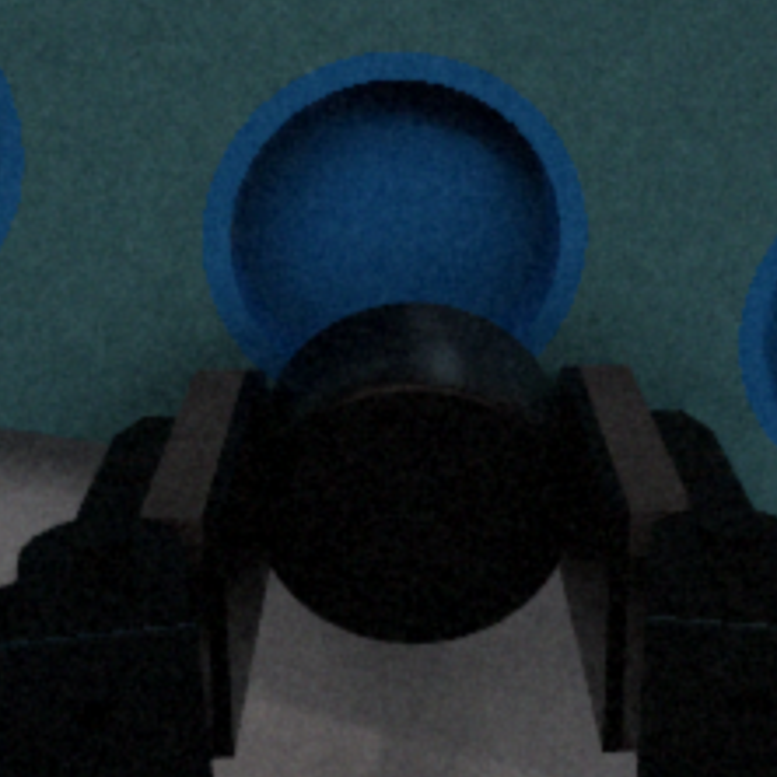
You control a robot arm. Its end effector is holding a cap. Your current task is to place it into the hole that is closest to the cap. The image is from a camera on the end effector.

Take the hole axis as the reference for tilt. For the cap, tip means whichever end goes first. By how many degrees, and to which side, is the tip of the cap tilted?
4° to the right
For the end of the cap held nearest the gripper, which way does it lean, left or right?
left
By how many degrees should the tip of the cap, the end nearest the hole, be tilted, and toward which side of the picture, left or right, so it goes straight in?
4° to the left
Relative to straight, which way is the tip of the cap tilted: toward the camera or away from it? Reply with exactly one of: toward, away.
toward
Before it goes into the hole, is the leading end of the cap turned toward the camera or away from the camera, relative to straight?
toward
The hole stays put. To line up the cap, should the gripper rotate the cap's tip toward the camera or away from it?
Rotate the tip 4° away from the camera.
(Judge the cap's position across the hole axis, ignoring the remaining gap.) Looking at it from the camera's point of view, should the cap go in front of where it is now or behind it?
front
